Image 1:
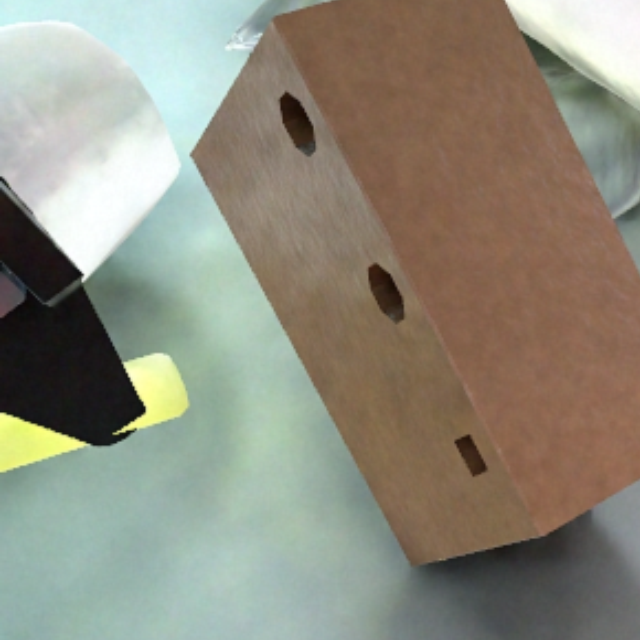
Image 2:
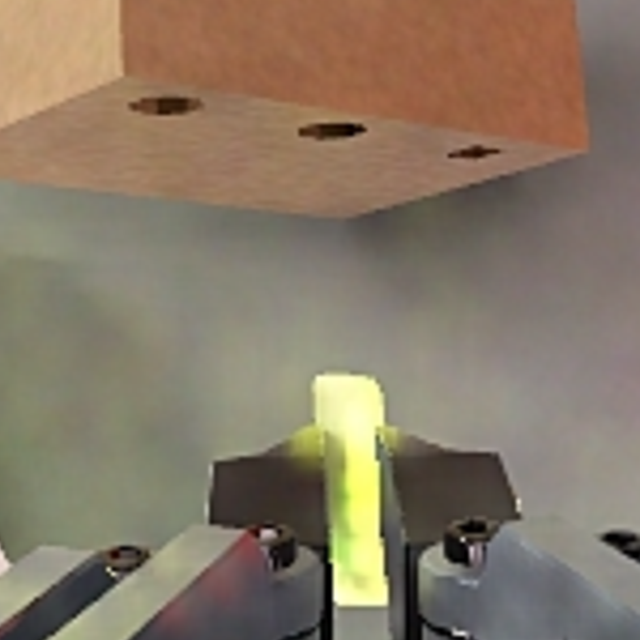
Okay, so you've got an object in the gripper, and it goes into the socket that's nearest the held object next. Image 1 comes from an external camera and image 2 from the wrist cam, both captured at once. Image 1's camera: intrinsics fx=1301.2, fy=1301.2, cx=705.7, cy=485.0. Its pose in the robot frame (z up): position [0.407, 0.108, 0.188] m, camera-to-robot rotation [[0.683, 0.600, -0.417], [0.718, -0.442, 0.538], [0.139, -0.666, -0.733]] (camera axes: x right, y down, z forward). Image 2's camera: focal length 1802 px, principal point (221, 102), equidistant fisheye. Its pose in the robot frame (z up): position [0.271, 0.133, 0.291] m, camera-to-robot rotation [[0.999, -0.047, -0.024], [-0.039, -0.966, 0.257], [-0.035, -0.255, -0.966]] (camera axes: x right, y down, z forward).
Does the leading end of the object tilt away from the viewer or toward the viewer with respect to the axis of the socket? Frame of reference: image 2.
Away

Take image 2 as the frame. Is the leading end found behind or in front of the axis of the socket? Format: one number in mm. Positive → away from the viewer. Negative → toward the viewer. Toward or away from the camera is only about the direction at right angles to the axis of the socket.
-0.1
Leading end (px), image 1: (181, 380)
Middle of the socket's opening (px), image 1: (386, 293)
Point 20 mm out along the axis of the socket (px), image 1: (262, 346)
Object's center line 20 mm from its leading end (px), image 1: (26, 427)
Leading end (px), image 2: (345, 374)
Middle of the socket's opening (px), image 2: (331, 131)
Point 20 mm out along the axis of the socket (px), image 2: (339, 281)
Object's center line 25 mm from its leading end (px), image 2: (352, 567)
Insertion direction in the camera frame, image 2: [-0.04, -0.97, 0.26]
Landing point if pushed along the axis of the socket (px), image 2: (332, 130)
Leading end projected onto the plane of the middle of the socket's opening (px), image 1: (386, 293)

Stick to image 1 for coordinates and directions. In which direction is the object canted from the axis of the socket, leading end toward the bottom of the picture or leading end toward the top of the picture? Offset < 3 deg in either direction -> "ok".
Down

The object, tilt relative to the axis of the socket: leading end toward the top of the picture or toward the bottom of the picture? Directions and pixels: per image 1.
Down

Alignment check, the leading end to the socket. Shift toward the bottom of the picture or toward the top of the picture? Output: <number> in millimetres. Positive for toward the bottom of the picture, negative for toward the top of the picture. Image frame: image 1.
0.0
